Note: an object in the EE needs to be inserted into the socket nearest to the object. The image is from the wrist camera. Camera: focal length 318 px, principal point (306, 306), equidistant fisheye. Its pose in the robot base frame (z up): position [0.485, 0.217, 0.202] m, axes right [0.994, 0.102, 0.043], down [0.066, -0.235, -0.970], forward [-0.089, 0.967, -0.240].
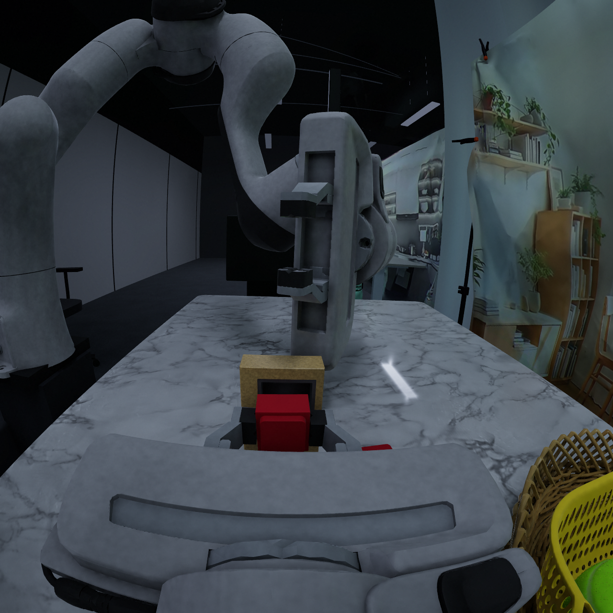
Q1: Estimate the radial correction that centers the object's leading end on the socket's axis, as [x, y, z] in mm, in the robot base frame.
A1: [2.4, 0.4, -0.2]
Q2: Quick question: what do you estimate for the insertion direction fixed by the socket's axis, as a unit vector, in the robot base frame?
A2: [-0.17, 0.99, 0.00]
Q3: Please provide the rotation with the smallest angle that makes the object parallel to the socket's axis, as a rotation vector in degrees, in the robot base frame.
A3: [-4, -1, 0]
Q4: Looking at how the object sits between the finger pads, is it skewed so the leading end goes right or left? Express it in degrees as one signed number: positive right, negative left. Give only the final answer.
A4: -1
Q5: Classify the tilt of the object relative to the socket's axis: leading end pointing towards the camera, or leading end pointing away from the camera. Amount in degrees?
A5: Towards, 4°
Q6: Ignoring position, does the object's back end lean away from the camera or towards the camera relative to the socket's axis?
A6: Away
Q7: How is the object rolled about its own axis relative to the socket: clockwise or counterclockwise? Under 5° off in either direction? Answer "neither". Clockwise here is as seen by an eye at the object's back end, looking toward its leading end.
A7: neither
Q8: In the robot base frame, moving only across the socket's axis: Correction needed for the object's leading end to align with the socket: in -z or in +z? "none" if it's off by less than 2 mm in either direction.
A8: none
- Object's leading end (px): (282, 414)
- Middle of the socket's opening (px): (286, 404)
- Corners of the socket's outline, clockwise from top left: (261, 382), (312, 382), (310, 424), (261, 424)
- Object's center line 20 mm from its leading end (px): (283, 433)
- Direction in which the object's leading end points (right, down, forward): [-0.07, -0.31, 0.95]
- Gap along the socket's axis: 12.4 mm
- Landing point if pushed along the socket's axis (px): (282, 404)
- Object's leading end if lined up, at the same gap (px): (286, 414)
